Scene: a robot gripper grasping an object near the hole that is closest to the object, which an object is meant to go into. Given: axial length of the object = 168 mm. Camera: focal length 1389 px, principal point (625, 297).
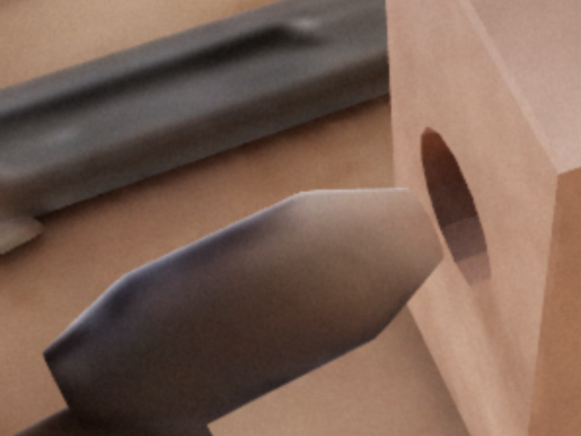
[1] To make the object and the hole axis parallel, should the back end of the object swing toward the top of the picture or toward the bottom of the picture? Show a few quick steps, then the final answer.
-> Leading end at (424, 224)
30 mm back along its center line: (172, 351)
If it were straight, that would be at (155, 314)
The difference has a component of 40.4 px toward the bottom of the picture
At about 9.61 px/mm, that's 40.4 / 9.61 = 4.2 mm
Its back end leans asin(4.2 / 30) = 8° that way, so its leading end points toward the top of the picture
Answer: up
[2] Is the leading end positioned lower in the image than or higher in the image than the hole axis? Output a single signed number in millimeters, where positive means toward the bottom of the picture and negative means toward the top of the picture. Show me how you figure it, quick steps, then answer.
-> Leading end at (424, 224), hole at (454, 212)
Gap along the axis ≈ 3.3 mm
Pushed straight in, it lands at (452, 215)
Its miss has a component of 1.3 px toward the bottom of the picture
Scale that way ≈ 9.01 px/mm
Offset = 1.3 / 9.01 = 0.1 mm
Answer: 0.1
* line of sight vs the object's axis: 78°
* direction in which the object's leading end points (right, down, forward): [0.83, -0.46, 0.31]
